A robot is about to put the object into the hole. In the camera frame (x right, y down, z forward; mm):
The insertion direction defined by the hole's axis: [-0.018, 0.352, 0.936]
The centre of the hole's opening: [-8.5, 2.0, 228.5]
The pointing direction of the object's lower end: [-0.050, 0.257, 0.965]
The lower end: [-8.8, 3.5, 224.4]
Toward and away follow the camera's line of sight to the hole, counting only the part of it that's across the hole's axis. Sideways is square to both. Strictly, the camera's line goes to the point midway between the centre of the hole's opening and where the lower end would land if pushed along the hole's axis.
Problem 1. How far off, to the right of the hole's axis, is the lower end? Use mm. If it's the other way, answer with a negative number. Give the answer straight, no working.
-1

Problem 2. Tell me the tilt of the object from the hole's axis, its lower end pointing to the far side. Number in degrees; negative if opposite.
5.8

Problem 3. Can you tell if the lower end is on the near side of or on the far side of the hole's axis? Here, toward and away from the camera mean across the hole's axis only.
near side

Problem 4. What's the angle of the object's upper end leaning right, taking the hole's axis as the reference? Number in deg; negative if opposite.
1.5
